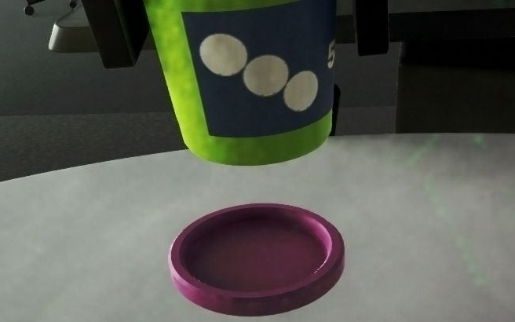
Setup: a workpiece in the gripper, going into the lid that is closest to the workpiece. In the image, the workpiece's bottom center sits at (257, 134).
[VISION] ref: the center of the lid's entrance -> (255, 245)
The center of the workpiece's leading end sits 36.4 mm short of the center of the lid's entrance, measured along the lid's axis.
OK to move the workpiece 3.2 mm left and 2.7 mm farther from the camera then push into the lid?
Yes. It's already straight, so go ahead.
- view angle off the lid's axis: 55°
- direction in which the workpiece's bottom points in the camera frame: [0.10, 0.87, 0.49]
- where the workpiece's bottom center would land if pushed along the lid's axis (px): (266, 249)
